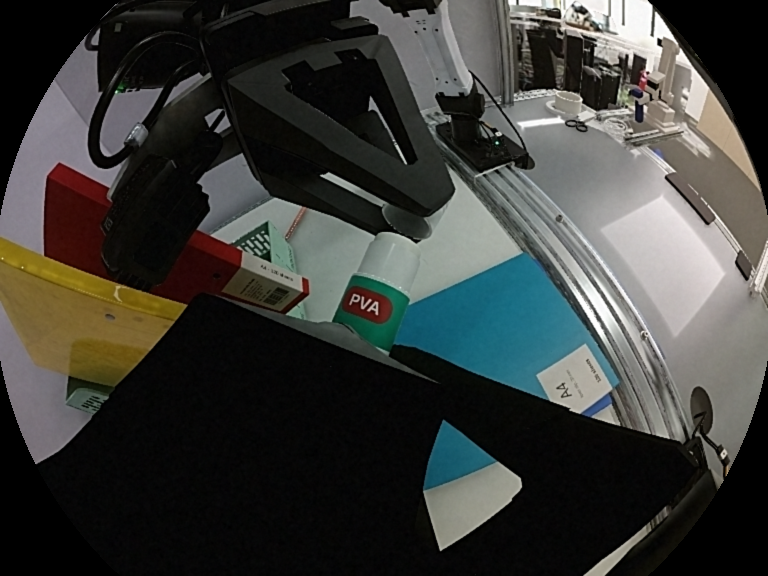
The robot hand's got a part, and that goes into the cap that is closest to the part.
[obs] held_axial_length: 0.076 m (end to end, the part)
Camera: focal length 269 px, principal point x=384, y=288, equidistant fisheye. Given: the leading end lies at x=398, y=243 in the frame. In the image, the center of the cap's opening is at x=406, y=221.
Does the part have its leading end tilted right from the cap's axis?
No
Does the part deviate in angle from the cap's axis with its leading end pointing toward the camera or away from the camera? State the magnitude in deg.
Toward, 2.8°
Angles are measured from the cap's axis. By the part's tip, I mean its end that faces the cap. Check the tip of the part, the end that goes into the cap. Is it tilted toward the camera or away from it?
Toward the camera
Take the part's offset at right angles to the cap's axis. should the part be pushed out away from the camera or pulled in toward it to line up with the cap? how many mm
pushed out away from the camera, 2.3 mm
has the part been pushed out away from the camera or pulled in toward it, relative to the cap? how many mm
pulled in toward the camera, 2.3 mm
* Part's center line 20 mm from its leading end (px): x=375, y=300
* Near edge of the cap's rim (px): x=413, y=209
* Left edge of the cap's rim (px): x=384, y=207
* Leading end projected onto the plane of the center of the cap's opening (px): x=412, y=221
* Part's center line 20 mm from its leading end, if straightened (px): x=366, y=295
